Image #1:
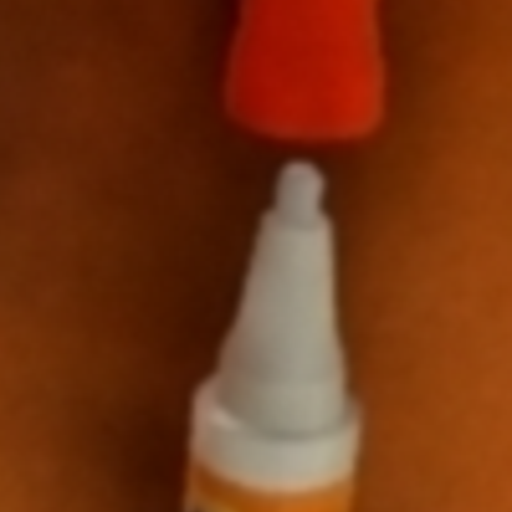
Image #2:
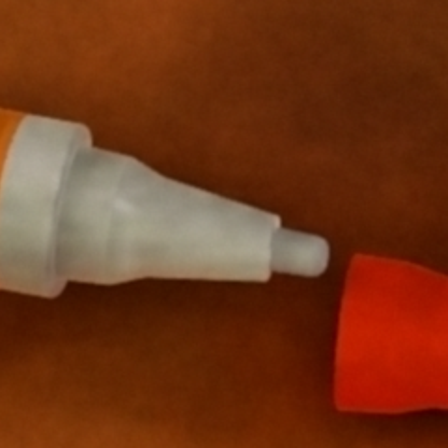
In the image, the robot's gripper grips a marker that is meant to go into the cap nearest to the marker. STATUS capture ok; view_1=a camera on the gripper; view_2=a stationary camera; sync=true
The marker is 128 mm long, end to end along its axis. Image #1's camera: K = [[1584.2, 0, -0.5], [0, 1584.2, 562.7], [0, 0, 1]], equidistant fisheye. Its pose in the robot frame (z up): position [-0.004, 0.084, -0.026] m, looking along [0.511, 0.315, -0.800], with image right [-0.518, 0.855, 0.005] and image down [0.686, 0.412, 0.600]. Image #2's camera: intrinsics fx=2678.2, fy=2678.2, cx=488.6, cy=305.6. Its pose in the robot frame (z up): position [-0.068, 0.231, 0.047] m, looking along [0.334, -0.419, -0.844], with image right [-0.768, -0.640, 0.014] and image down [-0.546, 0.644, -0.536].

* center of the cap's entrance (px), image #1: (303, 111)
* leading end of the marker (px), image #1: (301, 166)
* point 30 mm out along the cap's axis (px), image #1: (285, 382)
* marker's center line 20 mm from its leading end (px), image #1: (282, 366)
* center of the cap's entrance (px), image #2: (346, 331)
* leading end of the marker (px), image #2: (327, 258)
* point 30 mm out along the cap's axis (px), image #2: (32, 297)
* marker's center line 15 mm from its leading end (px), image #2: (165, 229)
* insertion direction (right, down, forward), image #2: [0.99, 0.11, -0.05]
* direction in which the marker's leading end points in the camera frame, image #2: [0.98, 0.18, -0.01]
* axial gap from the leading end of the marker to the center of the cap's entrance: 1.7 mm
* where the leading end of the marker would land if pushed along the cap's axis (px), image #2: (346, 260)
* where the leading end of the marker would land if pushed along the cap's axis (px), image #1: (302, 148)

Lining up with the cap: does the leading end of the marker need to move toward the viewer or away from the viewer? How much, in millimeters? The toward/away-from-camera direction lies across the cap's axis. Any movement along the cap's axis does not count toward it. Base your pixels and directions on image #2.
7.1 mm away

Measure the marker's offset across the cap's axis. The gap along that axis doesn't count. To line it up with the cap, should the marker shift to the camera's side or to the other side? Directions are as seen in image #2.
the other side

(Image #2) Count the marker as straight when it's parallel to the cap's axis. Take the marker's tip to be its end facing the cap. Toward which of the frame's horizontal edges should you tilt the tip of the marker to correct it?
Toward the top edge

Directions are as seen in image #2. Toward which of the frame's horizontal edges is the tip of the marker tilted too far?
Toward the bottom edge

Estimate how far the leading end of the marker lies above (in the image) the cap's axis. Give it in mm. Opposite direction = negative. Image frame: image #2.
6.5

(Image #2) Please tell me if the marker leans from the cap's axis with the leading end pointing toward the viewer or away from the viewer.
away

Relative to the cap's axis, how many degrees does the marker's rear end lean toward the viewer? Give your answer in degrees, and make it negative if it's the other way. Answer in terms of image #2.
2

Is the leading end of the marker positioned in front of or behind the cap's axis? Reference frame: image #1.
in front

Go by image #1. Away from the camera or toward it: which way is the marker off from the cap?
toward

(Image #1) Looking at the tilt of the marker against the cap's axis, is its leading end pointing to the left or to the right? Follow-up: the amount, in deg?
1° right
